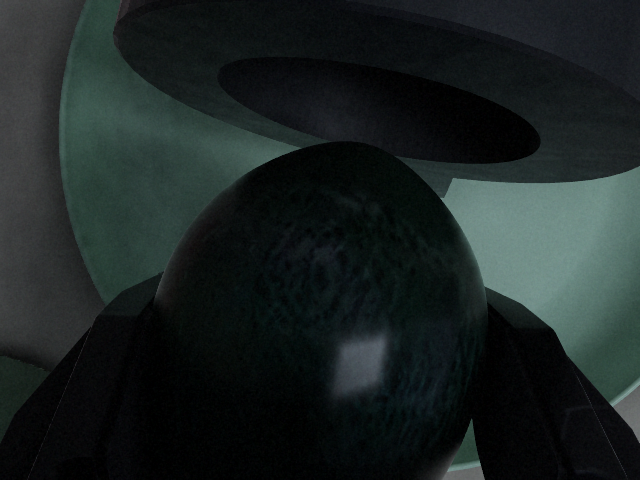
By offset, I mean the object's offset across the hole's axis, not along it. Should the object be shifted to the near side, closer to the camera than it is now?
No
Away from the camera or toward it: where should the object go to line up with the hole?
Away from it
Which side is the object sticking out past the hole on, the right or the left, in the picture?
left
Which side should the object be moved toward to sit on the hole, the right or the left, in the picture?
right
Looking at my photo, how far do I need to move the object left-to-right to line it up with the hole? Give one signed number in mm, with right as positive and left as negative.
+0.7 mm
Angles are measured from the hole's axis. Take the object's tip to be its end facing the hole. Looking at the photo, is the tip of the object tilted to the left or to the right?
To the right.
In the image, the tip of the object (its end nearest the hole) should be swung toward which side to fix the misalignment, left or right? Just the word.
left
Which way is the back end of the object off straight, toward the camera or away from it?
Away from the camera, by 10.9°.
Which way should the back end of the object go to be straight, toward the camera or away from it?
Toward the camera, by 10.9°.
